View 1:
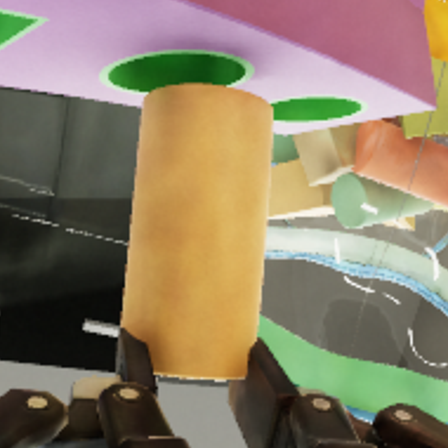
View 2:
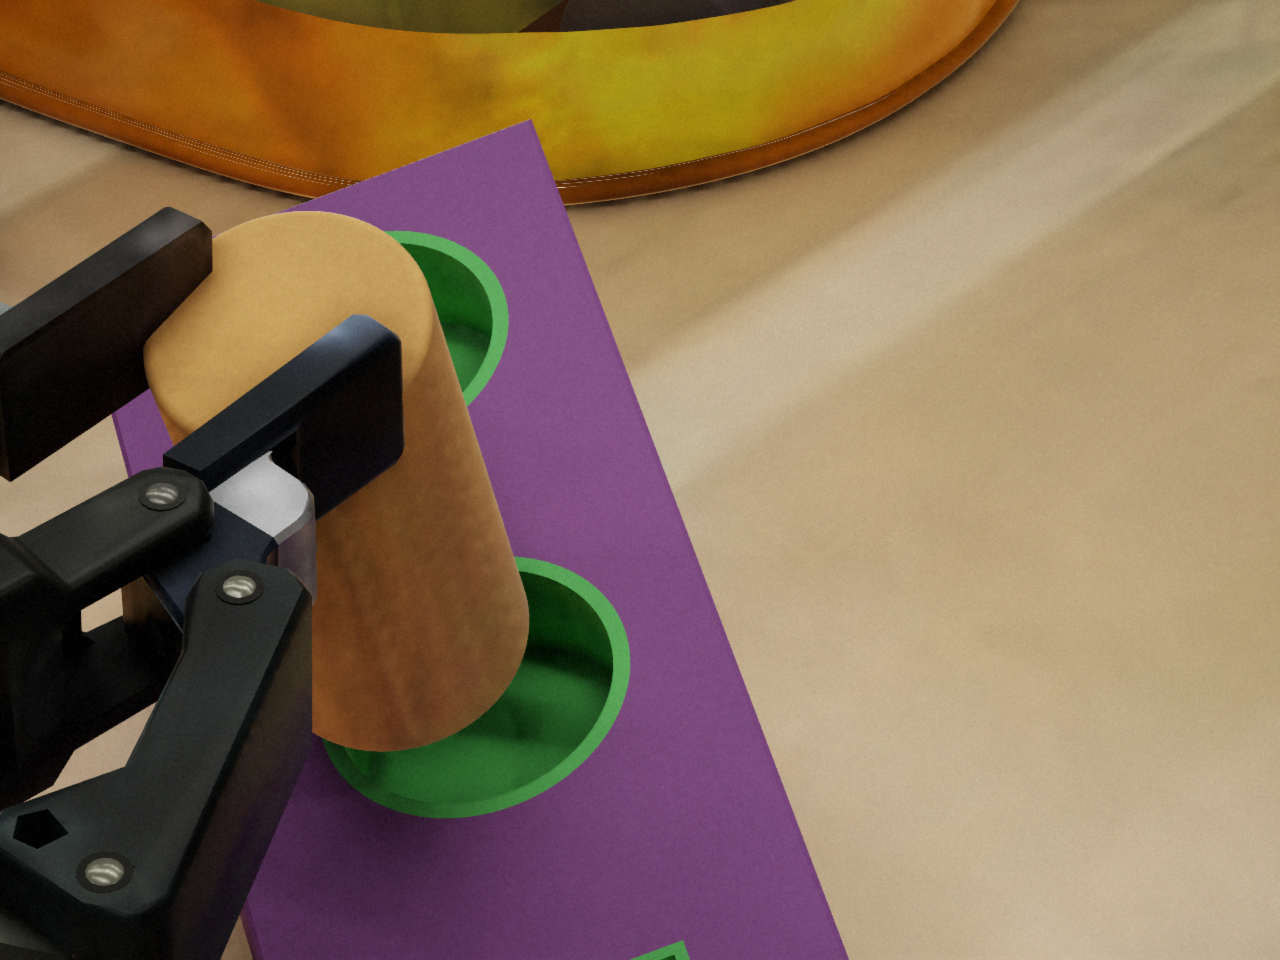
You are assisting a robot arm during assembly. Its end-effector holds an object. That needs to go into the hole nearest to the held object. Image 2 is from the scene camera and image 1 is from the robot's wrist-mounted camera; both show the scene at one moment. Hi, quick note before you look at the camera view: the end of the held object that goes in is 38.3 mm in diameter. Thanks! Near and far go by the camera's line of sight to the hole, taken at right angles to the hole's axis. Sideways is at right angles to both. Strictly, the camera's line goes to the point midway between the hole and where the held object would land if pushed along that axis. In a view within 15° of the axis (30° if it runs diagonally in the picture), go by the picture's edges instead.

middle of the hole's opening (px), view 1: (177, 75)
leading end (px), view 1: (208, 104)
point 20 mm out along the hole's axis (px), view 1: (180, 141)
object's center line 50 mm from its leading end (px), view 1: (195, 278)
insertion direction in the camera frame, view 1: [-0.03, -1.00, 0.00]
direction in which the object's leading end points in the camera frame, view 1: [0.09, -1.00, 0.03]
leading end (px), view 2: (398, 636)
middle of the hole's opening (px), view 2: (473, 684)
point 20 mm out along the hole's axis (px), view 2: (436, 598)
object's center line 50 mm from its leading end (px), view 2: (324, 438)
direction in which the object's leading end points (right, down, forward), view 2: [0.15, 0.55, 0.82]
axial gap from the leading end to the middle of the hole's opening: 9.8 mm
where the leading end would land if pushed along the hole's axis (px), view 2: (416, 678)
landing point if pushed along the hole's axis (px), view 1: (206, 72)
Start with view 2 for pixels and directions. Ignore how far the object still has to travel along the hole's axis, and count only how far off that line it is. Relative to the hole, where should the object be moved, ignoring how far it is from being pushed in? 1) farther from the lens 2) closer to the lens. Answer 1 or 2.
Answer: 2
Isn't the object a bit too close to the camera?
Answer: No
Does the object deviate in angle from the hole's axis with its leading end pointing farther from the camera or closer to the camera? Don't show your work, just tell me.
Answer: farther
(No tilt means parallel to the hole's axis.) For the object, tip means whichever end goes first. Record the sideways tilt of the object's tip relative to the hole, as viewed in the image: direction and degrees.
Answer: Left, 2.1°
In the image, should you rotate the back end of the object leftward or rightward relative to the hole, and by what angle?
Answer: Leftward, 2.1°
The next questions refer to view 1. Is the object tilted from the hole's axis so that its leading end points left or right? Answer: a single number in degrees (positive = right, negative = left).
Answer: 6.7
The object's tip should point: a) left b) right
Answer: a
